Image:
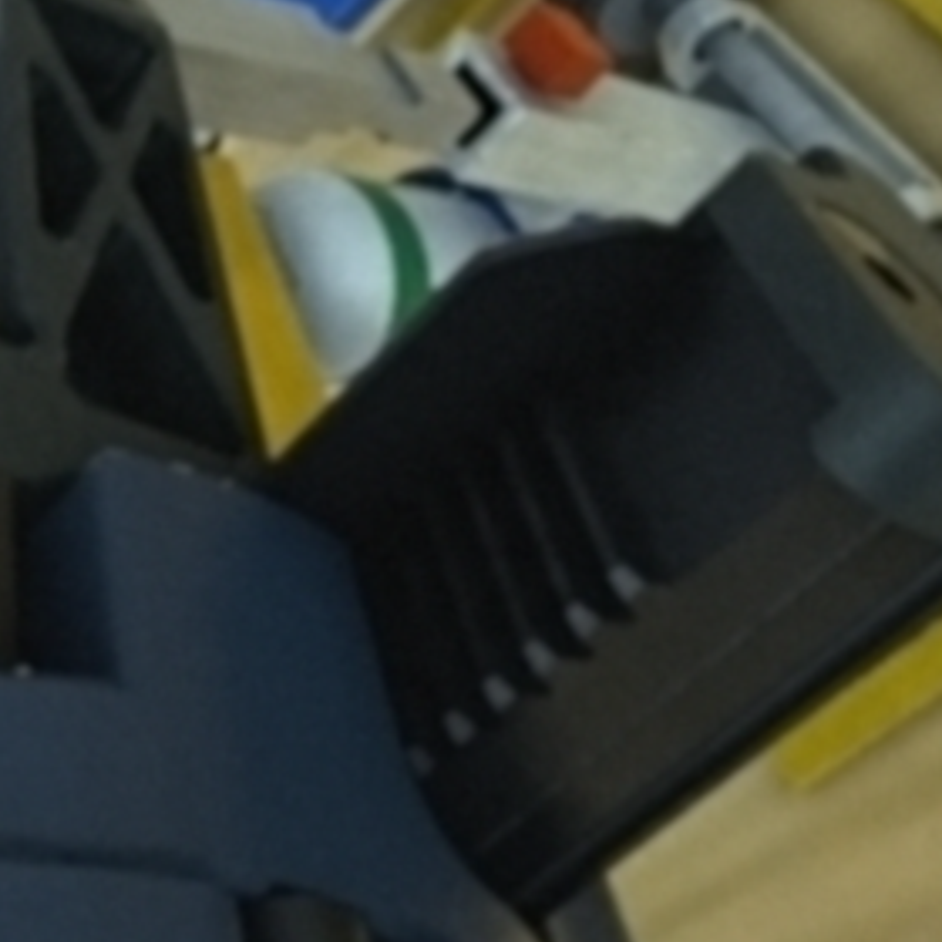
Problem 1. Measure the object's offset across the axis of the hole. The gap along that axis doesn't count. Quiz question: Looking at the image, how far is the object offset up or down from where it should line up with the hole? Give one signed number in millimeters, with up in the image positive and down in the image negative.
-1 mm
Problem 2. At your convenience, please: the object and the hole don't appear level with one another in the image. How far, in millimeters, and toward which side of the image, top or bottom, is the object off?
Toward the bottom, 1 mm
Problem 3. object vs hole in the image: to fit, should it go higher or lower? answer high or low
high
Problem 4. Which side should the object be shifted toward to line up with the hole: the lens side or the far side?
the far side
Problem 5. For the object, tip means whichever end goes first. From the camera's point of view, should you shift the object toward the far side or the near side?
The far side
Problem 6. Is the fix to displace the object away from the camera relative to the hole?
Yes
